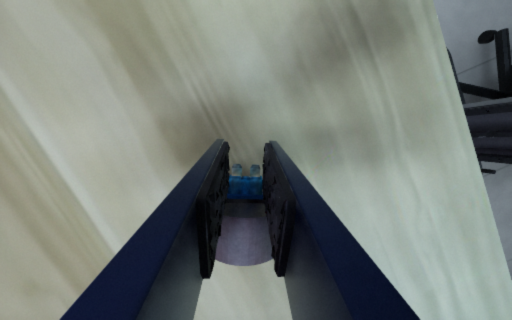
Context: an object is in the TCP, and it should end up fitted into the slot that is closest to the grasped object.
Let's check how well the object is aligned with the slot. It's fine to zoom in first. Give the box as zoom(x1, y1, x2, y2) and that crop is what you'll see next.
zoom(200, 130, 300, 230)
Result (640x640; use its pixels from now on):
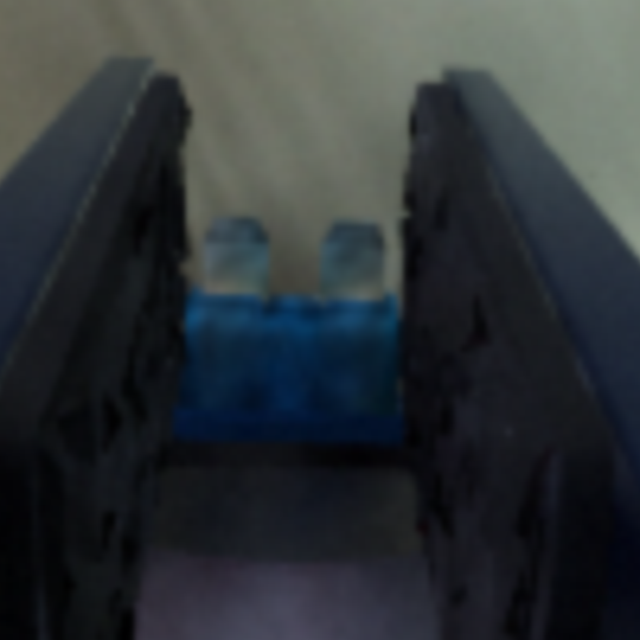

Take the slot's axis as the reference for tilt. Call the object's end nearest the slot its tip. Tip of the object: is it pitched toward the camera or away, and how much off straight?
Away, 14°

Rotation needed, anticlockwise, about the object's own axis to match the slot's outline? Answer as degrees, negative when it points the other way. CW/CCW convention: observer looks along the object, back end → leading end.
2

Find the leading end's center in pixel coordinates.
x=289, y=424

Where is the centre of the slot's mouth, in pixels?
x=291, y=444

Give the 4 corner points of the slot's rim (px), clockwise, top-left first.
x=152, y=420, x=427, y=424, x=446, y=471, x=135, y=467

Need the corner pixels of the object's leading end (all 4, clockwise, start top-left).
x=181, y=404, x=399, y=410, x=403, y=446, x=172, y=440

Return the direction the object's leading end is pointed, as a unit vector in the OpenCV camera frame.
[-0.05, 0.93, 0.36]

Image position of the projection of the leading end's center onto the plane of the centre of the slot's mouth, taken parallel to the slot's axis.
x=289, y=444
